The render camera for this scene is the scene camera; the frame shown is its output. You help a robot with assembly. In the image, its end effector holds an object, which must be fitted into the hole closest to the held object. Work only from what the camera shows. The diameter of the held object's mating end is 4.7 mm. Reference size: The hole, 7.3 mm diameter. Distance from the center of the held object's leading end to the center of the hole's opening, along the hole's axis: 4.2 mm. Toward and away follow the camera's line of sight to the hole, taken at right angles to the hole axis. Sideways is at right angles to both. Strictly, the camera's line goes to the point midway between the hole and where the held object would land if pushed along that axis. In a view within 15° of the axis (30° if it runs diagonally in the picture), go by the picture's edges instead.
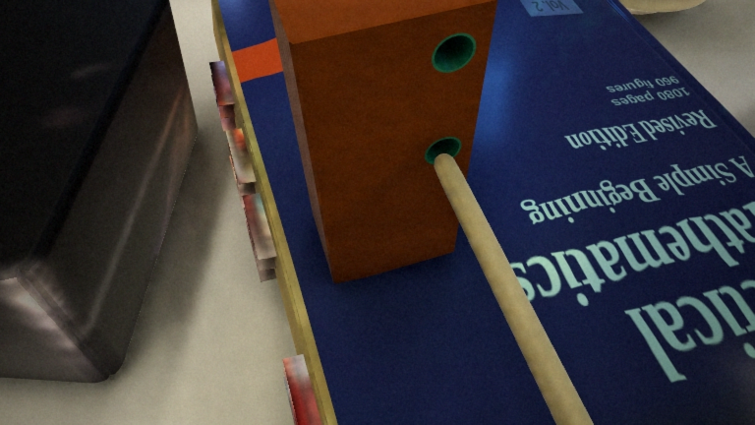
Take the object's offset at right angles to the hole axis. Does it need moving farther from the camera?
Yes.

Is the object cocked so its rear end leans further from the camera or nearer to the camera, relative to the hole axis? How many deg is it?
1° nearer

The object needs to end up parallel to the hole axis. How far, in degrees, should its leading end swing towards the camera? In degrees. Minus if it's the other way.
1

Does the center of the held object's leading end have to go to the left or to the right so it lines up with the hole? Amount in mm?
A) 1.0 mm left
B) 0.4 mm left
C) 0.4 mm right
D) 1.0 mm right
D

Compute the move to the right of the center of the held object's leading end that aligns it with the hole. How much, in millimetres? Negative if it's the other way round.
1.0
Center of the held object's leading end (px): (441, 159)
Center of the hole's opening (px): (443, 150)
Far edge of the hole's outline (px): (447, 159)
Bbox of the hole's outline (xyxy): [426, 138, 459, 162]
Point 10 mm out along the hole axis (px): (460, 186)
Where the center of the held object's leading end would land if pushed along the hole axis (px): (434, 144)
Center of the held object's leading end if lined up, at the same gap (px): (450, 165)
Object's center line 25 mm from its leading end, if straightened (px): (492, 259)
